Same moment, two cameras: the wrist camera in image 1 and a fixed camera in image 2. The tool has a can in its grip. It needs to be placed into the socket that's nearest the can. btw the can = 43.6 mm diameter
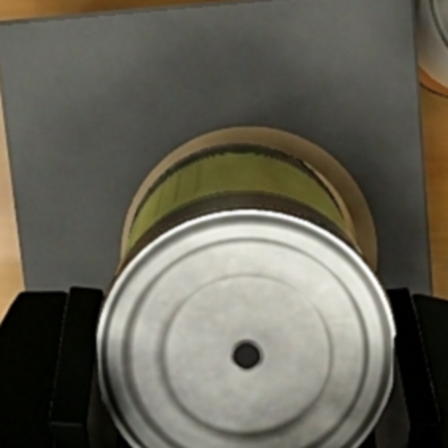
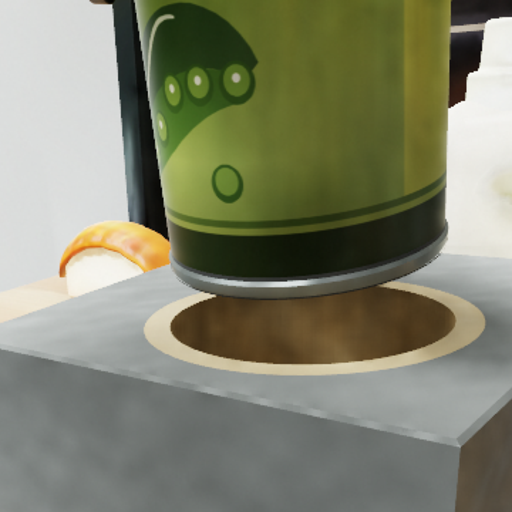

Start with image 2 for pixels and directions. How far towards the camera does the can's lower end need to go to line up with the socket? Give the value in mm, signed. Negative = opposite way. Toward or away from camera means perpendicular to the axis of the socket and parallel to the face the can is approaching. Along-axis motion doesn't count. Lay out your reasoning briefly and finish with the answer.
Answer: Leading end at (304, 248), socket at (308, 318)
Gap along the axis ≈ 10.6 mm
Pushed straight in, it lands at (304, 312)
Its miss has a component of 5.5 px farther from the camera
Scale that way ≈ 1.72 px/mm
Offset = 5.5 / 1.72 = 3.2 mm
Final answer: 3.2

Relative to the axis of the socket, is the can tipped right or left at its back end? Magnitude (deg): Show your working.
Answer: Leading end at (304, 248)
30 mm back along its center line: (292, 43)
If it were straight, that would be at (305, 40)
The difference has a component of 13.1 px left
At about 7.07 px/mm, that's 13.1 / 7.07 = 1.9 mm
Its back end leans asin(1.9 / 30) = 4° that way, so its leading end points right
Final answer: 4° left

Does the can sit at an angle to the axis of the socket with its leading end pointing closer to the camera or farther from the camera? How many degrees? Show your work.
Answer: If it were straight, the can would be seen about 78° from end-on
It's seen about 72° from end-on
Its back end leans 78 - 72 = 6° closer to the camera, so its leading end points farther from the camera
Final answer: 6° farther

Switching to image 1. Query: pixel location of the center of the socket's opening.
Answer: (249, 256)

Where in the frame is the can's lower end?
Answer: (238, 251)

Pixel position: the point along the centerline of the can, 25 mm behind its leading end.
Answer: (241, 287)

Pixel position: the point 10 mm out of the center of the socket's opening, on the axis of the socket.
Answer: (250, 262)

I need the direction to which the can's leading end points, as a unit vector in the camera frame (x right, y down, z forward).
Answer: [-0.03, -0.27, 0.96]

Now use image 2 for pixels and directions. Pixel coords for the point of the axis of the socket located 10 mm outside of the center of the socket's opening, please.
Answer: (309, 256)

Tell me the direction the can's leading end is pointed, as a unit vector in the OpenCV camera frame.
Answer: [0.15, 0.85, 0.51]

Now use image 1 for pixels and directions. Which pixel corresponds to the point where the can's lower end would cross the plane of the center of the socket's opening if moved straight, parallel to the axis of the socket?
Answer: (238, 245)

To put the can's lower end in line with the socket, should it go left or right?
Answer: Right
